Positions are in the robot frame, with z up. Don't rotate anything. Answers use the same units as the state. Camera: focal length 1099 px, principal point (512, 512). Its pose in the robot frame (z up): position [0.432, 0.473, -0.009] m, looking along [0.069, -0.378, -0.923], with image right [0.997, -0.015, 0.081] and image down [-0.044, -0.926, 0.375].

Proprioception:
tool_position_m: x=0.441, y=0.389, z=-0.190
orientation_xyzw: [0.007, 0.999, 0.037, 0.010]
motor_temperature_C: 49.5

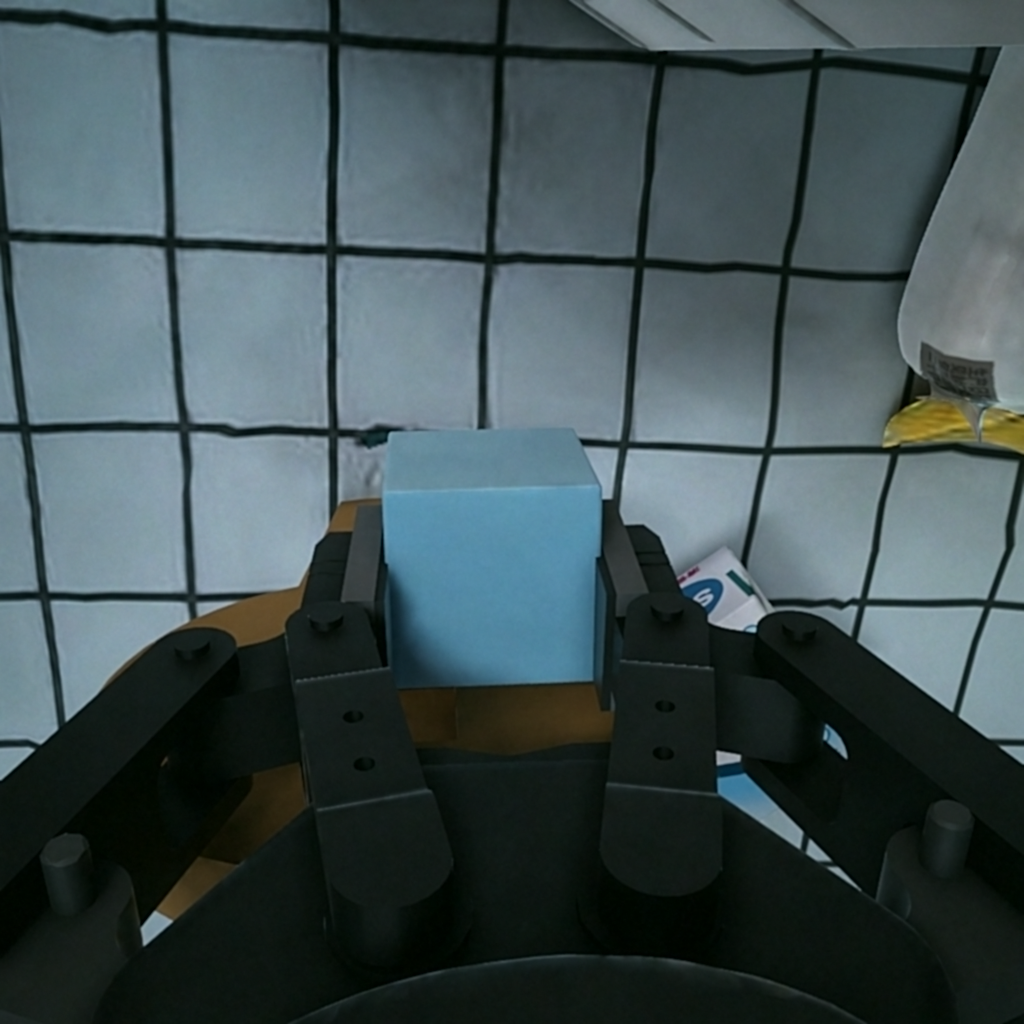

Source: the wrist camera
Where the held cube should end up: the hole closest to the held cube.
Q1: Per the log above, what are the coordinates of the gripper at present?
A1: x=0.441, y=0.389, z=-0.190

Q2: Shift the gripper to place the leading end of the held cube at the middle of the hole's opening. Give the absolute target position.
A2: x=0.416, y=0.379, z=-0.191

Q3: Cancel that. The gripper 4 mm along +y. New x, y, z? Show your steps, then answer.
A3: Now at x=0.441, y=0.389, z=-0.190
Move by x=0.000, y=0.004, z=0.000
x: 0.441 + 0.000 = 0.441
y: 0.389 + 0.004 = 0.393
z: -0.190 + 0.000 = -0.190
Answer: x=0.441, y=0.393, z=-0.190
